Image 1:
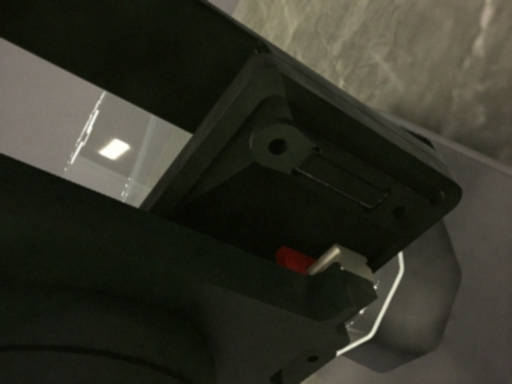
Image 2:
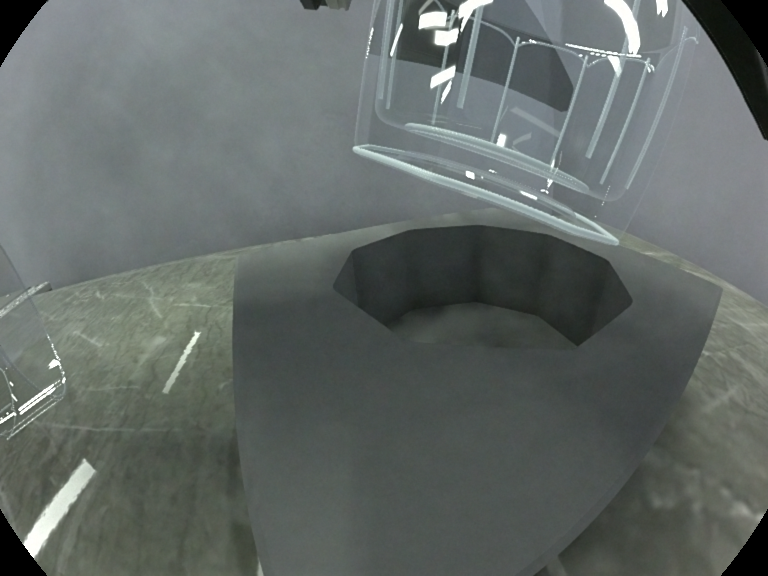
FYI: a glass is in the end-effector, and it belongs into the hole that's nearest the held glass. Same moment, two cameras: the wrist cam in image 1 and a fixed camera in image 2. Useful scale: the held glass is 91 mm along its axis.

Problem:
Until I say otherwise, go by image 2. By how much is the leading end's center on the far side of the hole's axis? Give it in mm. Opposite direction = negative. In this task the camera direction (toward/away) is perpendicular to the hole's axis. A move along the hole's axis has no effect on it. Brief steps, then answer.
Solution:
Image 2: leading end at [487, 187], hole at [484, 261]
Image 1: leading end at [334, 269], hole at [368, 269]
Let g be the gap along the axis, d the offset away from image 2's camera, and s the offset to the right in image 2
s ≈ 0.3 mm
In image 2 it looks 17.2 mm out along the axis: 0.94 g + 0.35 d = 17.2
In image 1 it looks 11.6 mm out along the axis: 0.61 g + 0.77 d + 0.18 s = 11.6
Solving: g = 18.0 mm, d = 0.7 mm
Answer: 0.7

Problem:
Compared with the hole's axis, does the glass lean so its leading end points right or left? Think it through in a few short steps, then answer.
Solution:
Leading end at [487, 187]
30 mm back along its center line: [522, 69]
If it were straight, that would be at [481, 61]
The difference has a component of 40.0 px right
At about 4.38 px/mm, that's 40.0 / 4.38 = 9.1 mm
Its back end leans asin(9.1 / 30) = 18° that way, so its leading end points left
Answer: Left

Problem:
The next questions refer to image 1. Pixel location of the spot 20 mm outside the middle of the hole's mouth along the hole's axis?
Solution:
[332, 269]

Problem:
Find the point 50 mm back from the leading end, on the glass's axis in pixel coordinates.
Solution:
[216, 222]

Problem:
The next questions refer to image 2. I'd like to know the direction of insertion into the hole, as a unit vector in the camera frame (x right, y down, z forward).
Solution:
[0.07, 0.90, 0.43]

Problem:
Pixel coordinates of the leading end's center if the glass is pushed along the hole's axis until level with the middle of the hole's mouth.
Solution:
[485, 260]

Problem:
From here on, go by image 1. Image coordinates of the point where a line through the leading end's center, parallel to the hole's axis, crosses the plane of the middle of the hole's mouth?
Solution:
[366, 269]

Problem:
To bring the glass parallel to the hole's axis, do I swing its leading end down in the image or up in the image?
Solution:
Up

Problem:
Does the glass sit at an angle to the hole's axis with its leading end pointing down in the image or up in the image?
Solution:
Down
